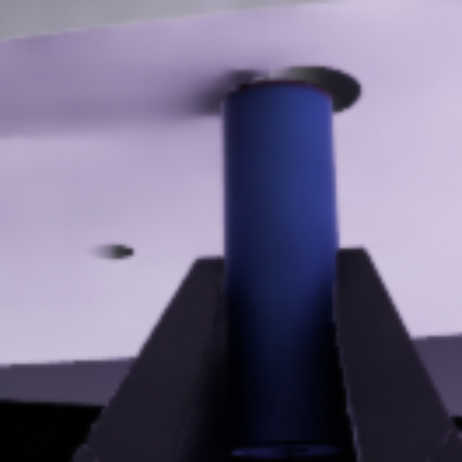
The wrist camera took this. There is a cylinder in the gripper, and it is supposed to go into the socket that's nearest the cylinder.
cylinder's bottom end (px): [276, 100]
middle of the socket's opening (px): [302, 95]
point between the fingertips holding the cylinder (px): [292, 262]
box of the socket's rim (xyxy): [244, 66, 360, 120]
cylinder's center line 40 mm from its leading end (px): [286, 382]
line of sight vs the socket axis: 63°
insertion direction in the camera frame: [-0.04, -0.94, 0.35]
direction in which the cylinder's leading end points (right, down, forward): [-0.03, -0.96, 0.29]
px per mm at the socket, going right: 7.0
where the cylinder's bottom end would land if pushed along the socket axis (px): [276, 87]
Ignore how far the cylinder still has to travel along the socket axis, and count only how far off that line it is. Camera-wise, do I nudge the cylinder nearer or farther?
farther
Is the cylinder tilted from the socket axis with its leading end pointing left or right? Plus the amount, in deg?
right, 1°
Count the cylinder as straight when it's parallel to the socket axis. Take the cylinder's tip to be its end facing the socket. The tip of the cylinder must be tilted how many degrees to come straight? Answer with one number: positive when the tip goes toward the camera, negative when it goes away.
-4°
